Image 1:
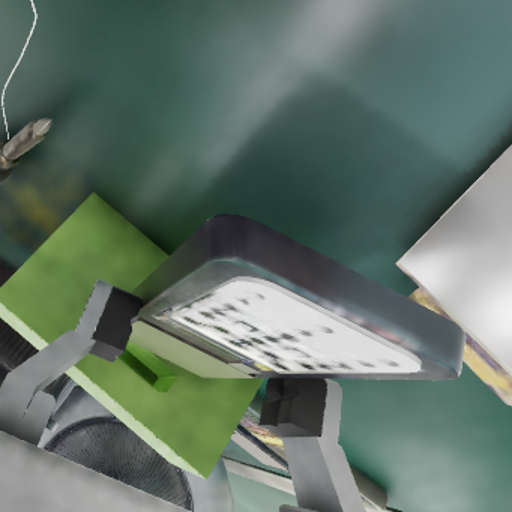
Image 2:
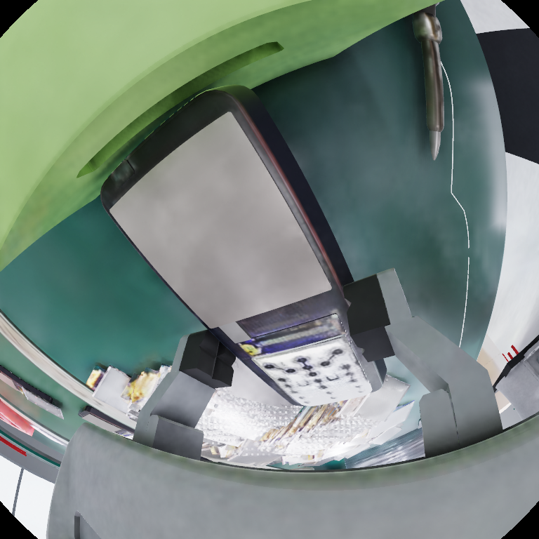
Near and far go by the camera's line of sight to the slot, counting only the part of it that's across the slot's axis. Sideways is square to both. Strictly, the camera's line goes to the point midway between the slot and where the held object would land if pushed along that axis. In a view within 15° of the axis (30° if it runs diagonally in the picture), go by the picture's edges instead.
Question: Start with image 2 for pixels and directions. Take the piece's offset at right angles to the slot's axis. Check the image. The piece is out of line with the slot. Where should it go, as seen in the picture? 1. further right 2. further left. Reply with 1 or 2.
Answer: 1
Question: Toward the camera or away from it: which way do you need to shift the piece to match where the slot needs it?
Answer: Toward
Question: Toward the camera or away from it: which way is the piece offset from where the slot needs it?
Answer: Away
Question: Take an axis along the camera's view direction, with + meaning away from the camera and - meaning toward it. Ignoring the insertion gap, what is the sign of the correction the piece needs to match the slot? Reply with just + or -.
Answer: -
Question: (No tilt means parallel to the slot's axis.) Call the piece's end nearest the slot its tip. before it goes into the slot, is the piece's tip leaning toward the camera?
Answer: no
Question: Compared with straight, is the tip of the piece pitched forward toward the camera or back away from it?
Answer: The tip is pitched back away from the camera.
